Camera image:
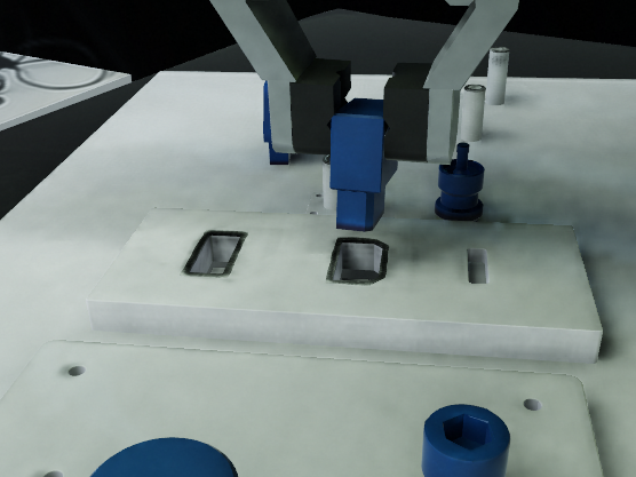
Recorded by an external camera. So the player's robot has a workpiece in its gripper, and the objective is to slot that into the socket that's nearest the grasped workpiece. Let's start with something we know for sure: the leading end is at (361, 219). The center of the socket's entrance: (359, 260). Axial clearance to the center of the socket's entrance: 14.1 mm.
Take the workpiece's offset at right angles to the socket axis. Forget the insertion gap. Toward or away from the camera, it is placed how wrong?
Too much toward the camera
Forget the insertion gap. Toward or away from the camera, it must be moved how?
Away from the camera
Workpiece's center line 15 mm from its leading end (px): (363, 156)
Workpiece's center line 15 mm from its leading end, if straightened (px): (361, 159)
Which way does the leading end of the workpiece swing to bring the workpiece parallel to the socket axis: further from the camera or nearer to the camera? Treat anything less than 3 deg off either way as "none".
Further
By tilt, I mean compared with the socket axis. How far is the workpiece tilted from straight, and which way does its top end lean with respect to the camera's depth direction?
8 degrees, top end away from the camera
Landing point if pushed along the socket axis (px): (361, 271)
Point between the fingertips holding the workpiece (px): (366, 153)
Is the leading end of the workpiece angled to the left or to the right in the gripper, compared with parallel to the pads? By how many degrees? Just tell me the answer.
0 deg
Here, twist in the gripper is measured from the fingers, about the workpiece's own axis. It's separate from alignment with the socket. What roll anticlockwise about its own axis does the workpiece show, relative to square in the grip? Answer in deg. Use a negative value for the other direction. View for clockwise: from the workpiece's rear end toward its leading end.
-1
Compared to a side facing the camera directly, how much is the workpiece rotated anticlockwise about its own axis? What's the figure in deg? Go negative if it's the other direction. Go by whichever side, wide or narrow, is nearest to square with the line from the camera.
-12
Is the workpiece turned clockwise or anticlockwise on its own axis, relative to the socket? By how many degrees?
Clockwise, 7 deg
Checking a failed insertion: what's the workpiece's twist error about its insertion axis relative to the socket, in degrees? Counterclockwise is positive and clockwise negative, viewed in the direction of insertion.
-7°
